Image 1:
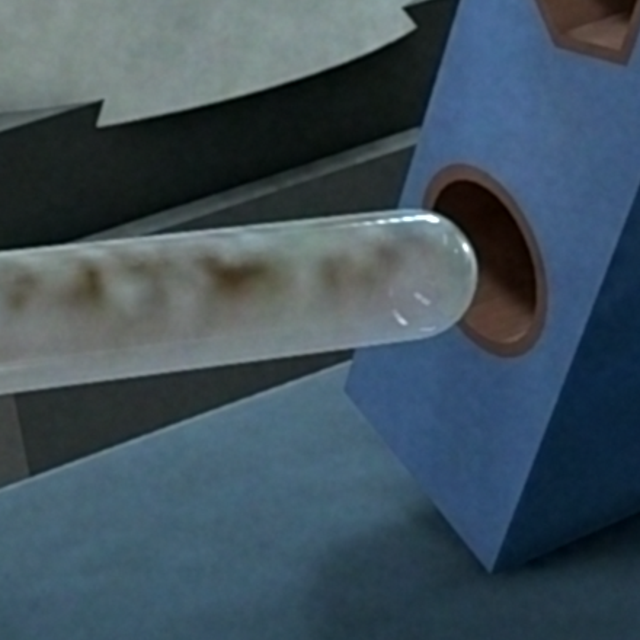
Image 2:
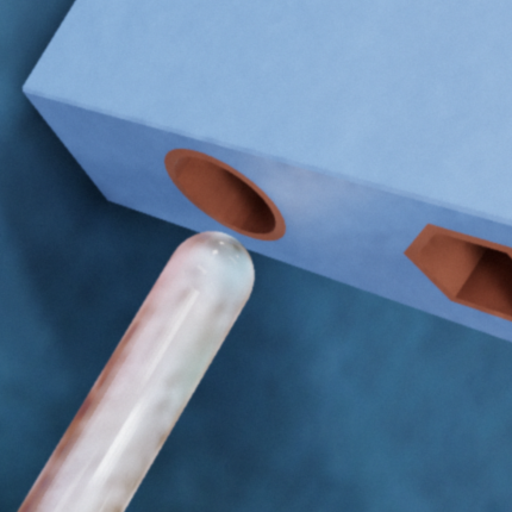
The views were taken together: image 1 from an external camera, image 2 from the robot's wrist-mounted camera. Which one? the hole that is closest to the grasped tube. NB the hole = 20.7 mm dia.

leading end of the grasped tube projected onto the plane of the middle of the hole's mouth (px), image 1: [505, 252]
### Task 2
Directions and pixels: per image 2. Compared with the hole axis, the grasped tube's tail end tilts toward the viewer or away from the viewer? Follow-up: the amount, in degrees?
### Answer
11° toward
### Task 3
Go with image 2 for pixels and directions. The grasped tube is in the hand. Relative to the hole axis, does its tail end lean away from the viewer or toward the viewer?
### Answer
toward
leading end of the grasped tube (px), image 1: [465, 267]
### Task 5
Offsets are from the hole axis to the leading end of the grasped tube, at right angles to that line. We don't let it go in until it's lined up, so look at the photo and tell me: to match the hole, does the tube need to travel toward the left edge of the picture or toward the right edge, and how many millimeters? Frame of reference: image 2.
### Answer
Toward the left edge, 5 mm
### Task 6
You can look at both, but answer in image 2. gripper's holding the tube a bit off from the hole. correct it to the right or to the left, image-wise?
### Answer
to the left
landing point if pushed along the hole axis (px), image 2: [249, 212]
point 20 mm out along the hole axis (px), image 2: [162, 295]
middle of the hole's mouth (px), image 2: [224, 196]
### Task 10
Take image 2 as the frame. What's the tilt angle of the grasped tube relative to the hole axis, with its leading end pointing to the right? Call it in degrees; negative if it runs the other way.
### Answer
-1
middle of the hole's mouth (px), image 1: [482, 261]
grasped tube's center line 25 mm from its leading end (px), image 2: [160, 360]
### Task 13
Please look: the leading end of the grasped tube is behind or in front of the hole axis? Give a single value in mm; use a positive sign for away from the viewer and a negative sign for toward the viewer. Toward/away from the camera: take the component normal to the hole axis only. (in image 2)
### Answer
0
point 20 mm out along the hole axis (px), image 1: [348, 311]
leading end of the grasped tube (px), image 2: [230, 242]
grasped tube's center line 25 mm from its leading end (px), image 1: [284, 289]
